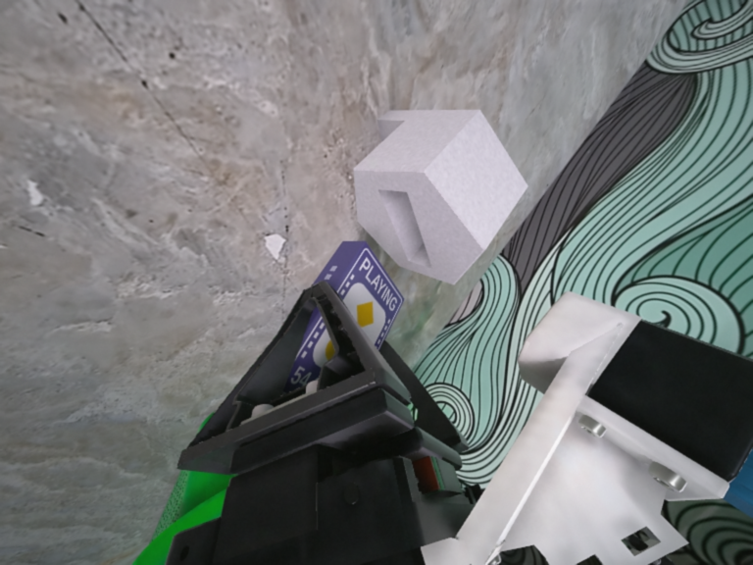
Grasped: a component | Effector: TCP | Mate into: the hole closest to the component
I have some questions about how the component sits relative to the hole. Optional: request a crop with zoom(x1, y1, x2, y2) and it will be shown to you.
zoom(210, 140, 500, 430)
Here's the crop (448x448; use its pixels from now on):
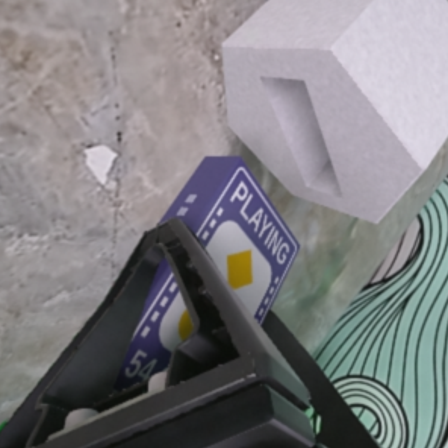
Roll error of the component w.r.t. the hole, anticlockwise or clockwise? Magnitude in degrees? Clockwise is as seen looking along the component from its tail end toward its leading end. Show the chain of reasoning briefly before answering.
Across its leading end, its midline runs from (222, 154) to (284, 243)
Matched to the hole, that would run from (227, 155) to (280, 242)
So it's rolled about 5° anticlockwise
Final answer: 5° anticlockwise
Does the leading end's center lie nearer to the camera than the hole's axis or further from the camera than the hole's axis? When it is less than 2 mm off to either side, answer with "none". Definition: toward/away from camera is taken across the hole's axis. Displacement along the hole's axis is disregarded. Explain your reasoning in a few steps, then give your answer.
Leading end at (257, 204), hole at (305, 143)
Gap along the axis ≈ 27.5 mm
Pushed straight in, it lands at (292, 161)
Its miss has a component of 21.9 px further from the camera
Scale that way ≈ 1.15 px/mm
Offset = 21.9 / 1.15 = 19.0 mm
Final answer: further
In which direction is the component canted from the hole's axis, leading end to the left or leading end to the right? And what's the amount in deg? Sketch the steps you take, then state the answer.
Leading end at (257, 204)
50 mm back along its center line: (199, 304)
If it were straight, that would be at (181, 294)
The difference has a component of 19.7 px to the right
At about 2.55 px/mm, that's 19.7 / 2.55 = 7.7 mm
Its tail end leans asin(7.7 / 50) = 9° that way, so its leading end points to the left
Final answer: 9° left
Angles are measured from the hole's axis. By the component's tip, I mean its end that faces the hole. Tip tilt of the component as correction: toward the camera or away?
As correction, the tip should be tilted 8° toward the camera.
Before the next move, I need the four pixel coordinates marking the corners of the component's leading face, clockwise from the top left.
(204, 155), (240, 154), (301, 245), (269, 240)
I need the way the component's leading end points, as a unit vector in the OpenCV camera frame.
[0.44, -0.79, 0.43]
